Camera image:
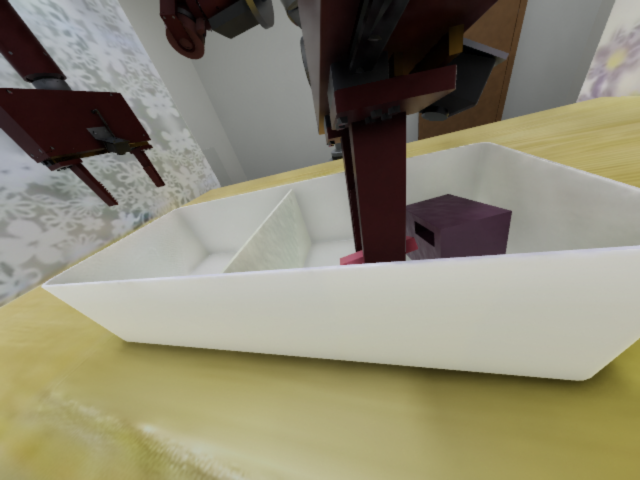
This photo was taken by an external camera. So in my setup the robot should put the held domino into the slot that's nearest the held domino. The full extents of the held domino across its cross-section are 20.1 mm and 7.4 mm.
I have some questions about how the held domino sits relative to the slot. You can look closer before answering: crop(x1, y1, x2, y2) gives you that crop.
crop(320, 170, 470, 320)
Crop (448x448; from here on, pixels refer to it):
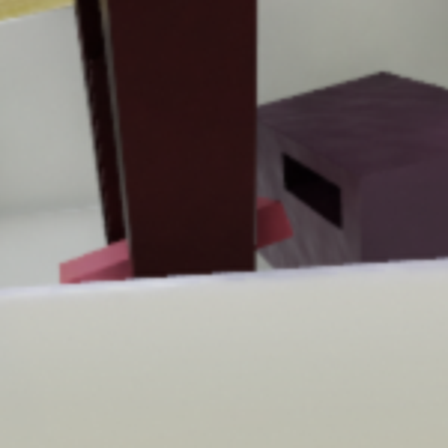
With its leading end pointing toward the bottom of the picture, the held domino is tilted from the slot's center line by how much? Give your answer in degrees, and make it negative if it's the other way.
-6.2
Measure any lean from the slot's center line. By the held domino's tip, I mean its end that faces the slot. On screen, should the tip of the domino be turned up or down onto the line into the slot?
down
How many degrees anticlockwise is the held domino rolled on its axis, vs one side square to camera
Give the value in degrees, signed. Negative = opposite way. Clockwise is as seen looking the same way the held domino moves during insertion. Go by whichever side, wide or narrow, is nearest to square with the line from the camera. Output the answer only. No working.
-13.1
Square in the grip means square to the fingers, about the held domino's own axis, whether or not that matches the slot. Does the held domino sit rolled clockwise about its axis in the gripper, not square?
no
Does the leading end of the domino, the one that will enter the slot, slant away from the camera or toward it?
toward
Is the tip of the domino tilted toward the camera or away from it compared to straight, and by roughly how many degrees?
Toward the camera, 3.7°
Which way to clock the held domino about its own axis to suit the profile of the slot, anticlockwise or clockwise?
clockwise
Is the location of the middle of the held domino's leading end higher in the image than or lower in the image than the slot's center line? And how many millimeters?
lower, 3 mm
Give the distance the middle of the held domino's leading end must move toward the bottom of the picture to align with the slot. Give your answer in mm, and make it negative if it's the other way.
-3
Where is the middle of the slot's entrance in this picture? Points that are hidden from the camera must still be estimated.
[309, 188]
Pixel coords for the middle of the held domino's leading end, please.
[268, 212]
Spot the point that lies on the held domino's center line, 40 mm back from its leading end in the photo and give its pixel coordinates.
[87, 280]
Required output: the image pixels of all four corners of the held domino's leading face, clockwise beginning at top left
[245, 193], [281, 200], [295, 236], [257, 223]
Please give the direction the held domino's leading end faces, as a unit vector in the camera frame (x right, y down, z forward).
[0.92, -0.37, -0.12]
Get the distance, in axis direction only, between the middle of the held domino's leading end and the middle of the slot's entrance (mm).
9 mm
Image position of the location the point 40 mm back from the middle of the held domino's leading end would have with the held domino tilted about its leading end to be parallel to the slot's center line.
[81, 261]
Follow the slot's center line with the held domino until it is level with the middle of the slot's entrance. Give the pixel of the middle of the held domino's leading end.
[311, 201]
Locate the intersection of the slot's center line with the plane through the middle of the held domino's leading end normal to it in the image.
[266, 199]
